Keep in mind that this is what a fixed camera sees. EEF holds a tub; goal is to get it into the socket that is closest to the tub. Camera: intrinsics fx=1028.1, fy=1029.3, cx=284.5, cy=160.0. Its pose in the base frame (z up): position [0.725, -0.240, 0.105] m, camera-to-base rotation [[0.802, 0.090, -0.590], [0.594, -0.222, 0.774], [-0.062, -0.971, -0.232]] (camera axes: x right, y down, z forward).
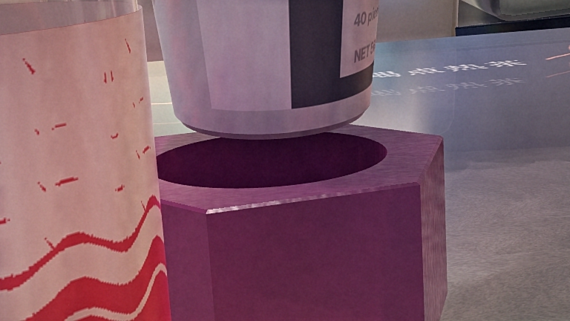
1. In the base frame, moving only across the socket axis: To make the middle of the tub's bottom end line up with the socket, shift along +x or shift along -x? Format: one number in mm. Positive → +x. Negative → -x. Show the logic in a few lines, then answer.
Move right ≈ -2.2 mm, along [0.79, 0.62, 0.00]
Move to the far side ≈ -11.4 mm, along [-0.62, 0.79, 0.00]
x: -2.2 × 0.79 + -11.4 × -0.62 = 5.3 mm
Final answer: 5.3
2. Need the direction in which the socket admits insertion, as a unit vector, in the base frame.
[0.00, 0.00, -1.00]
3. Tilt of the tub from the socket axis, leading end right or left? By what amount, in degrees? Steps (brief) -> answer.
Leading end at x=272, y=110
20 mm back along its center line: x=268, y=36
If it were straight, that would be at x=267, y=35
The difference has a component of 0.8 px right
At about 3.85 px/mm, that's 0.8 / 3.85 = 0.2 mm
Its top leans asin(0.2 / 20) = 1° that way, so its leading end points left
Final answer: 1° left
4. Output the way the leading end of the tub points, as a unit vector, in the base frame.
[-0.07, 0.07, -1.00]
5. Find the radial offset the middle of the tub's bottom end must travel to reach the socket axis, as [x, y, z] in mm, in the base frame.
[5.3, -10.3, 0.0]
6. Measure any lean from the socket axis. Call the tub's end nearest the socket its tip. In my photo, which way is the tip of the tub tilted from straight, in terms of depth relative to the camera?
Away from the camera
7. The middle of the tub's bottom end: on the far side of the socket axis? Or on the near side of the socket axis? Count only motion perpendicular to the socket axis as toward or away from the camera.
far side
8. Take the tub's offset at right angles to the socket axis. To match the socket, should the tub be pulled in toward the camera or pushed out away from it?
Pulled in
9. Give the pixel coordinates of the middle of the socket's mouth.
x=267, y=156
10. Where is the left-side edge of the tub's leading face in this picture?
x=176, y=116
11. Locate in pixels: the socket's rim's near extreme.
x=268, y=187
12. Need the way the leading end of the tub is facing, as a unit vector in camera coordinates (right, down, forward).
[0.05, 0.94, 0.32]
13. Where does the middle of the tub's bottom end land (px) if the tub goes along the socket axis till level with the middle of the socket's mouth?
x=274, y=146
